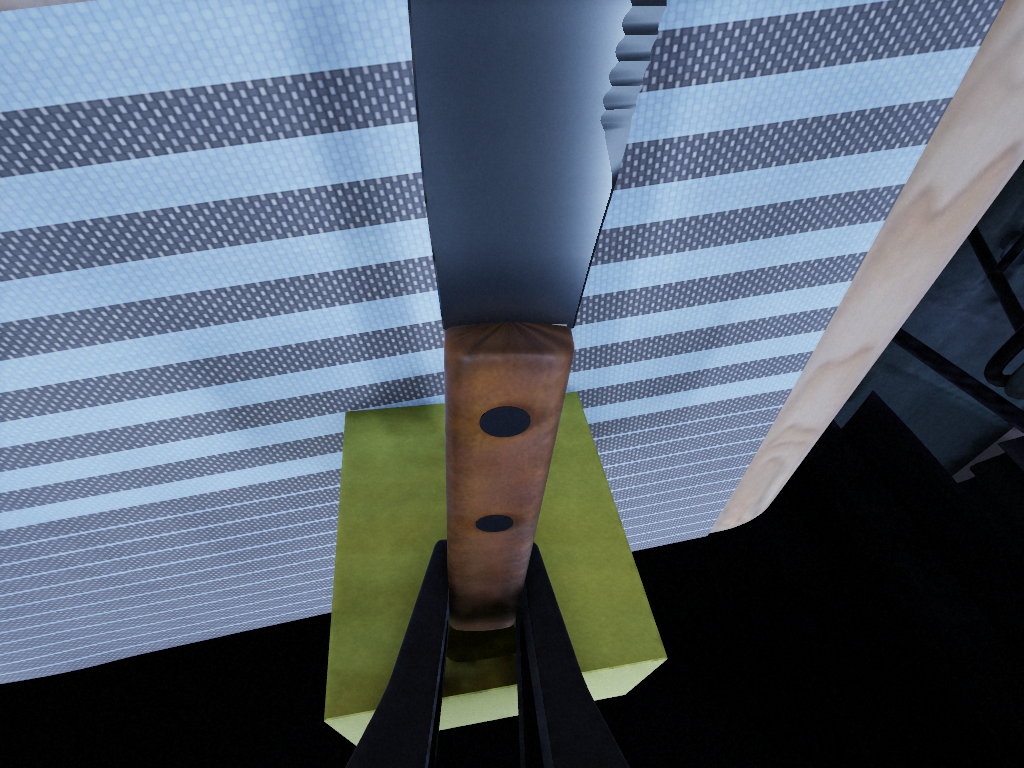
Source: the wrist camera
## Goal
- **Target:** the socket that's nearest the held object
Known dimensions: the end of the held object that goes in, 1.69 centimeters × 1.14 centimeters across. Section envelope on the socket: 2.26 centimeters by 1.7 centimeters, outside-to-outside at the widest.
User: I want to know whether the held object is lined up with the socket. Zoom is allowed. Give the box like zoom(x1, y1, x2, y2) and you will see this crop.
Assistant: zoom(370, 480, 590, 700)
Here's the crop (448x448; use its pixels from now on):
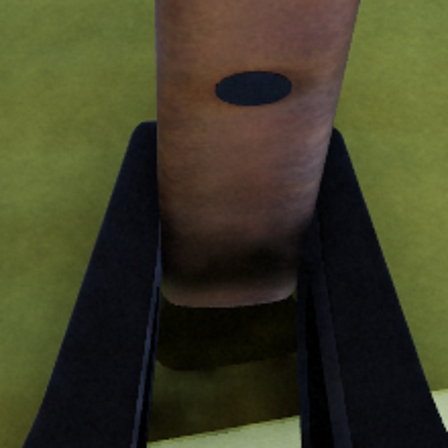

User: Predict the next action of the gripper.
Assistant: Twist the held object 5.9 deg counterclockwise, as seen from its tail end. Then push it straight in.

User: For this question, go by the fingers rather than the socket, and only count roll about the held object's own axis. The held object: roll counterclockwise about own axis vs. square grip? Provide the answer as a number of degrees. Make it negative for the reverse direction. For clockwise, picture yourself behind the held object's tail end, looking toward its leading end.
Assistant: +2.5

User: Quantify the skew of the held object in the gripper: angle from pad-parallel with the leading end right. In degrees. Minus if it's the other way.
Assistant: +1.0
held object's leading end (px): (226, 262)
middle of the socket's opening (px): (236, 289)
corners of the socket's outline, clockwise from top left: (142, 234), (310, 209), (335, 347), (152, 378)
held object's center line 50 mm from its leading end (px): (241, 88)
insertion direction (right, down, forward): [-0.07, 0.67, 0.74]
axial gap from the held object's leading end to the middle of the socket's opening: 4 mm
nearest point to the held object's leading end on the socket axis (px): (237, 279)
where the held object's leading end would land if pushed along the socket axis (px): (225, 272)
